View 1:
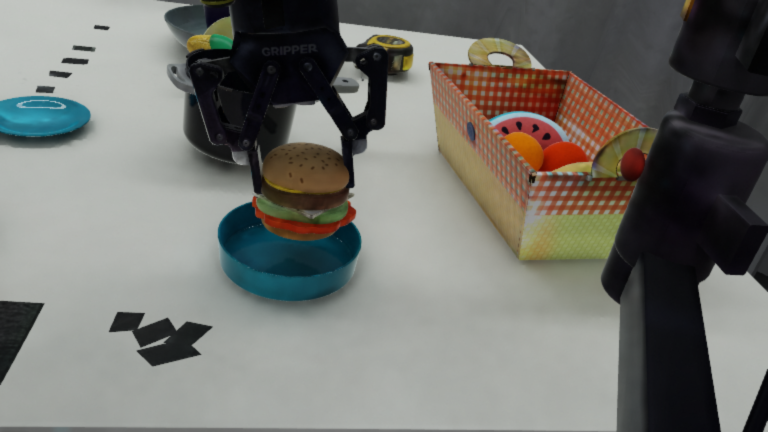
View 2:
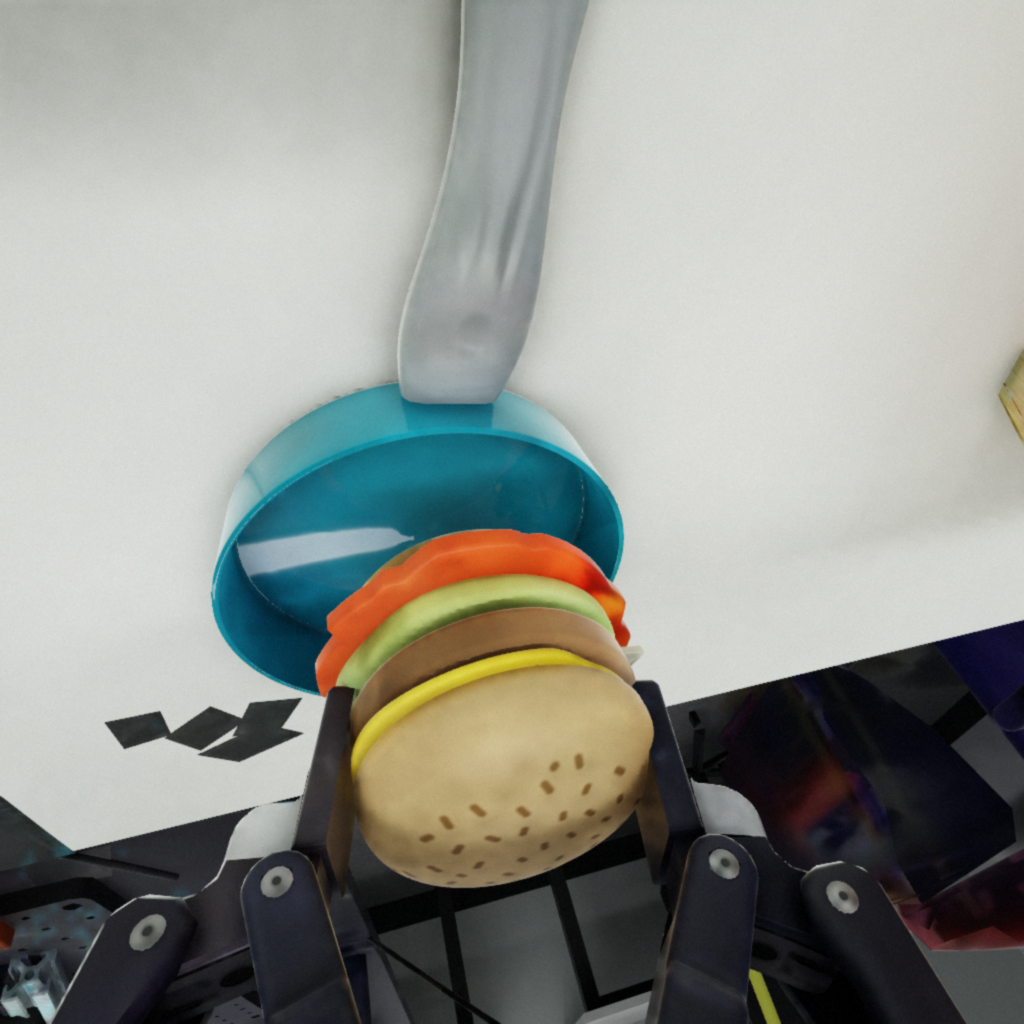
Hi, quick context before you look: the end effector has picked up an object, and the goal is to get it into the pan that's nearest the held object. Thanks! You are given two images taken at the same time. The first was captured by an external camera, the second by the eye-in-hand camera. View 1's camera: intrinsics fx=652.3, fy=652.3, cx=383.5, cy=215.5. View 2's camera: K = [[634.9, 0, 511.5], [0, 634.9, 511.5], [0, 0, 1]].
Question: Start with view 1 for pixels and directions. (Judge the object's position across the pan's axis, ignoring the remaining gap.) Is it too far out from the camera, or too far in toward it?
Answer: Too far out from the camera, 2.3 mm.
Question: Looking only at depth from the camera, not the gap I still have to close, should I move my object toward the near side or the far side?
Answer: Toward the near side.
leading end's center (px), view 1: (299, 224)
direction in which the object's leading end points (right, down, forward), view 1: [-0.15, 0.89, 0.43]
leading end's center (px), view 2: (461, 607)
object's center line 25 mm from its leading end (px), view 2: (482, 683)
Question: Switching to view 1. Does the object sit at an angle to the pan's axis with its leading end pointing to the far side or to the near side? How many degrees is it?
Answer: 5 degrees to the near side
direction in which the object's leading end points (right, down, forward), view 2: [-0.26, -0.63, 0.73]
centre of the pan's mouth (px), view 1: (291, 234)
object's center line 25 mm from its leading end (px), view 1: (302, 195)
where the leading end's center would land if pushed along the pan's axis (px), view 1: (298, 233)
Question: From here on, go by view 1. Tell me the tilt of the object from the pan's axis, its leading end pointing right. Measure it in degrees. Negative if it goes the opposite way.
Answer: 0
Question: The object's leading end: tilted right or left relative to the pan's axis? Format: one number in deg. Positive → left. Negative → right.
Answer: 0
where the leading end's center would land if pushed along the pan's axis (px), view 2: (454, 583)
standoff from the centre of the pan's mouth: 8.8 mm
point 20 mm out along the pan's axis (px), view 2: (446, 651)
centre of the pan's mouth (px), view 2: (433, 591)
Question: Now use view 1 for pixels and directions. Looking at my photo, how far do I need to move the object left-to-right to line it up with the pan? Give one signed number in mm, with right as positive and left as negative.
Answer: -6.0 mm
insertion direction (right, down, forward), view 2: [-0.25, -0.69, 0.67]
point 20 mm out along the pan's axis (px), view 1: (293, 213)
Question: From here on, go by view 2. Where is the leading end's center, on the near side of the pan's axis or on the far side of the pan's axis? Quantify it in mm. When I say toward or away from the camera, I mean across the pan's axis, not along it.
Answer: 1.4 mm to the near side
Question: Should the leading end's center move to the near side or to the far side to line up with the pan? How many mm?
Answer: 1.4 mm to the far side
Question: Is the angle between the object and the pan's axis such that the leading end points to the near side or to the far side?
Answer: far side
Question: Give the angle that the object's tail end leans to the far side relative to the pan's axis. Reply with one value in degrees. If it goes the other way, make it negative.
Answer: -5
